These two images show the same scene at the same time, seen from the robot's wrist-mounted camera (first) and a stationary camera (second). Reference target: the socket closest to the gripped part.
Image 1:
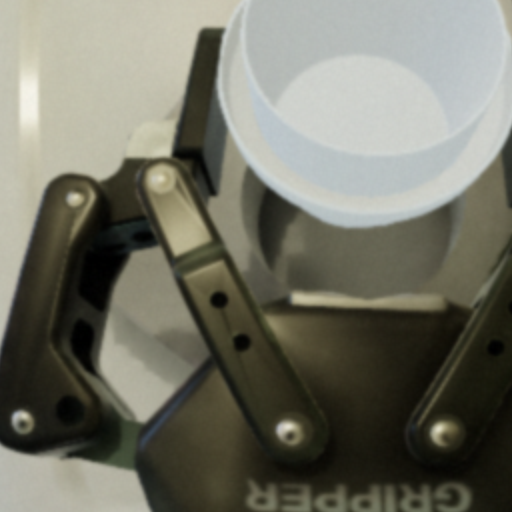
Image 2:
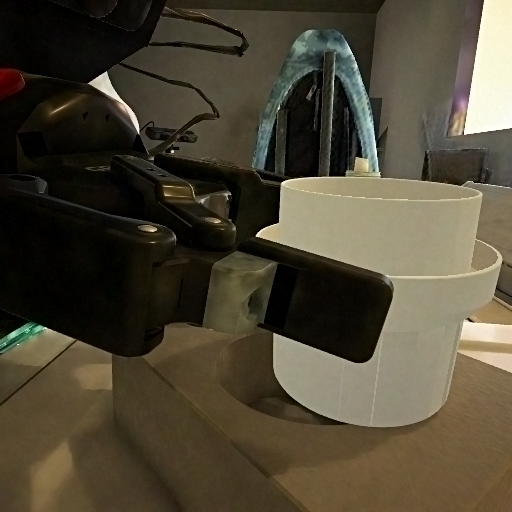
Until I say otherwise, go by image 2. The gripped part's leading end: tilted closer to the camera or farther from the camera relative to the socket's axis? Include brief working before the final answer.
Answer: If it were straight, the gripped part would be seen about 63° from end-on
It's seen about 59° from end-on
Its rear end leans 63 - 59 = 4° closer to the camera, so its leading end points farther from the camera
Final answer: farther
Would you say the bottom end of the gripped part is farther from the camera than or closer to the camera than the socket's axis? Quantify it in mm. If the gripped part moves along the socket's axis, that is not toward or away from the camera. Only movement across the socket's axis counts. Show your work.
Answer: Image 2: leading end at [356, 372], socket at [306, 367]
Image 1: leading end at [359, 136], socket at [352, 195]
Let g be the gap along the axis, d the offset away from image 2's camera, and s the offset to the right in image 2
s ≈ 17.7 mm
In image 2 it looks 0.5 mm out along the axis: 0.89 g + 0.46 d - 0.03 s = 0.5
In image 1 it looks 3.2 mm across the axis (right is positive): -1.0 d - 0.04 s = 3.2
Solving: g = 3.2 mm, d = -3.9 mm
Final answer: closer, 3.9 mm
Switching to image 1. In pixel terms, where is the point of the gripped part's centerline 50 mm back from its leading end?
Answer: [371, 59]
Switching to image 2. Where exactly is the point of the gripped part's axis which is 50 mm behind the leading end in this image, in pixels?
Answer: [371, 233]
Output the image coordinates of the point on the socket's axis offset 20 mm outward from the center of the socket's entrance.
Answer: [310, 316]
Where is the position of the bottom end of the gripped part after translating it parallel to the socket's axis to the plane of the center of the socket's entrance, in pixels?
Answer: [355, 381]
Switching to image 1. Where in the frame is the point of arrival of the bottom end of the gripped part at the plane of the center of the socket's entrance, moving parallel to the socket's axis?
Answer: [359, 139]
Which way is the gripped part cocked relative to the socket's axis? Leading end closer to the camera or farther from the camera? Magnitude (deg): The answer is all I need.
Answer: farther, 1°
